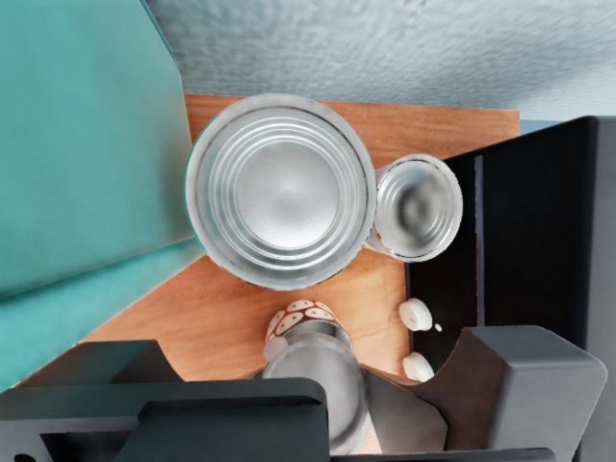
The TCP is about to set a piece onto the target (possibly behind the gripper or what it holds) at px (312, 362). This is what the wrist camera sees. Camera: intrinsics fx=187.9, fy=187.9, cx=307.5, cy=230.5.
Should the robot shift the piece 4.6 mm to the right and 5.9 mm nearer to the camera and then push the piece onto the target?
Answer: No. Tilt the piece's back end 11° to the right and 14° further from the camera, pivoting on its leading end. Then make that move, and slide it straight on.
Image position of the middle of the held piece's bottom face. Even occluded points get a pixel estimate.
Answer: [312, 386]
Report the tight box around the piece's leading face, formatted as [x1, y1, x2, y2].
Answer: [261, 332, 364, 443]
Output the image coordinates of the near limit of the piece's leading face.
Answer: [298, 333]
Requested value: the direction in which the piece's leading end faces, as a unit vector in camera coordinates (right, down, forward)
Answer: [0.01, 0.09, 1.00]
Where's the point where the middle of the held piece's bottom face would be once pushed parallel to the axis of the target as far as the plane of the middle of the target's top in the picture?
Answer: [308, 372]
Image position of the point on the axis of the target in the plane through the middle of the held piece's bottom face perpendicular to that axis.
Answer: [316, 375]
